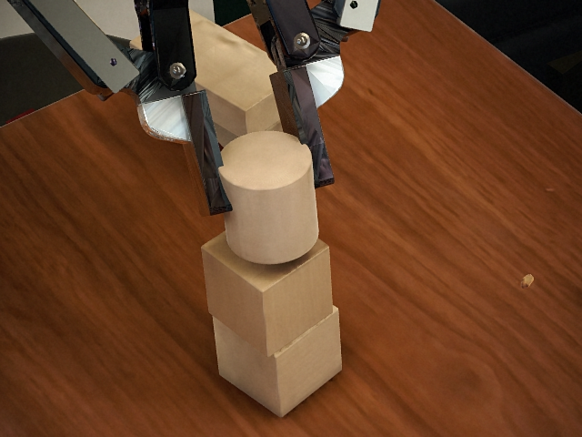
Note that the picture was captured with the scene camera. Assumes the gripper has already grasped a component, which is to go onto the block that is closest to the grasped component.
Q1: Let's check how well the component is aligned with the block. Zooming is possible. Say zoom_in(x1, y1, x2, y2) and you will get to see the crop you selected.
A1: zoom_in(160, 120, 440, 400)
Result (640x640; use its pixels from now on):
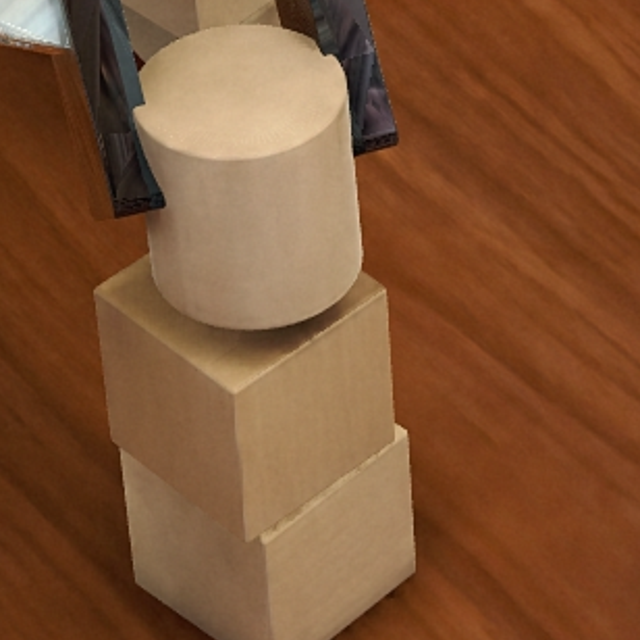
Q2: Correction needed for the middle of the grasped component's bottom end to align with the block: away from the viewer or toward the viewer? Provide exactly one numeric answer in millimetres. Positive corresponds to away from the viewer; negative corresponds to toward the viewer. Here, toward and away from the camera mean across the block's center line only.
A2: 2
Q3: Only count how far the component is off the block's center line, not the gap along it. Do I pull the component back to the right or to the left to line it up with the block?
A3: left
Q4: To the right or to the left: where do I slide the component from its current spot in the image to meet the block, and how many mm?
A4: To the left, 3 mm
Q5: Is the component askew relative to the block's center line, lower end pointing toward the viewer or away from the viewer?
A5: toward
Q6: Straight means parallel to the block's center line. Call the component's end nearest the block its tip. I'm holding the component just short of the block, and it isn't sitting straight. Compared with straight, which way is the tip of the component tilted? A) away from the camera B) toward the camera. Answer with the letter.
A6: B
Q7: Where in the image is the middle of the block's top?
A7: (239, 286)
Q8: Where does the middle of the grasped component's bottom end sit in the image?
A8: (257, 262)
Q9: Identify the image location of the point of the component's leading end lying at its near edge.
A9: (263, 332)
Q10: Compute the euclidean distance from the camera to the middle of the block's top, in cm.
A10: 64.0 cm
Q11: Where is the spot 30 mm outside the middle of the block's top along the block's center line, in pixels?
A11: (225, 120)
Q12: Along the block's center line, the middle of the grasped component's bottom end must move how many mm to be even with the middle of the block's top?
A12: 6 mm
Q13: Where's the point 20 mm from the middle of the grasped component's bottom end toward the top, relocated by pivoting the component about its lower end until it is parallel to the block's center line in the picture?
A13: (248, 151)
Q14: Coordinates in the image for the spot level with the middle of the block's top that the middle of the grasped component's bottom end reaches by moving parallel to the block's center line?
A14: (259, 293)
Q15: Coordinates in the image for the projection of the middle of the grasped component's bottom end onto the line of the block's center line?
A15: (237, 256)
